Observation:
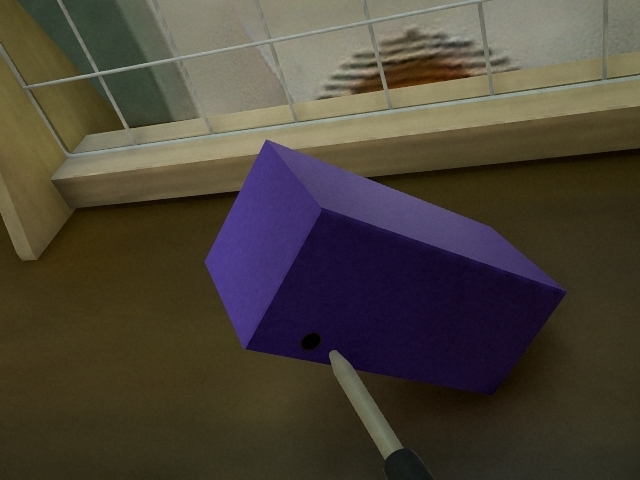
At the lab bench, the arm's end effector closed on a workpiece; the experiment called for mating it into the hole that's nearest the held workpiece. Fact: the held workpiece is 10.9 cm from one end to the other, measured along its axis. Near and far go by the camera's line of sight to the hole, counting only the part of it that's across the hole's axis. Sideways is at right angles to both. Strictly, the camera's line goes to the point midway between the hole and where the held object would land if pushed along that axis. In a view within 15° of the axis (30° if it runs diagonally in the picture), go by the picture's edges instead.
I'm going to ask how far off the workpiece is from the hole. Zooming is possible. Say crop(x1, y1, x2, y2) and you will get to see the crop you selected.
crop(260, 300, 420, 460)
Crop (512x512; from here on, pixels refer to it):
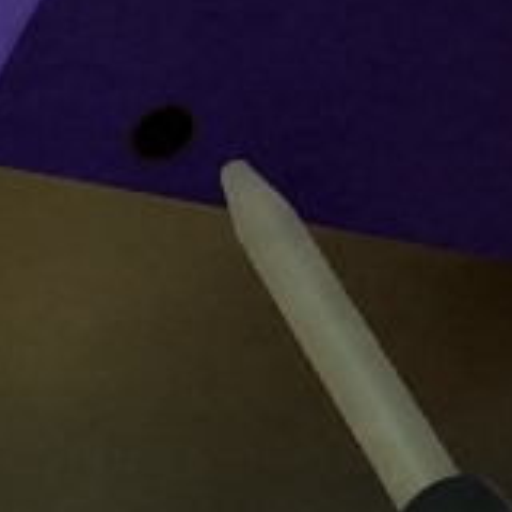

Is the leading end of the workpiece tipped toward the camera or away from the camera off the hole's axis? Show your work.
If it were straight, the workpiece would be seen about 47° from end-on
It's seen about 49° from end-on
Its tail end leans 49 - 47 = 2° away from the camera, so its leading end points toward the camera
Final answer: Toward

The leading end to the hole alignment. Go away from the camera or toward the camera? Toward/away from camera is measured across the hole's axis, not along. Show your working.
Leading end at [234, 171], hole at [163, 133]
Gap along the axis ≈ 9.6 mm
Pushed straight in, it lands at [189, 97]
Its miss has a component of 16.9 px toward the camera
Scale that way ≈ 8.58 px/mm
Offset = 16.9 / 8.58 = 2.0 mm
Final answer: Away

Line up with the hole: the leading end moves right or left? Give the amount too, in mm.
Left, 3.3 mm
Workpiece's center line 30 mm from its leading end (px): [409, 459]
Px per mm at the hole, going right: 12.1
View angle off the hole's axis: 45°
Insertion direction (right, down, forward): [-0.37, -0.50, 0.78]
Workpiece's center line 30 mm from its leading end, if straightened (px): [404, 451]
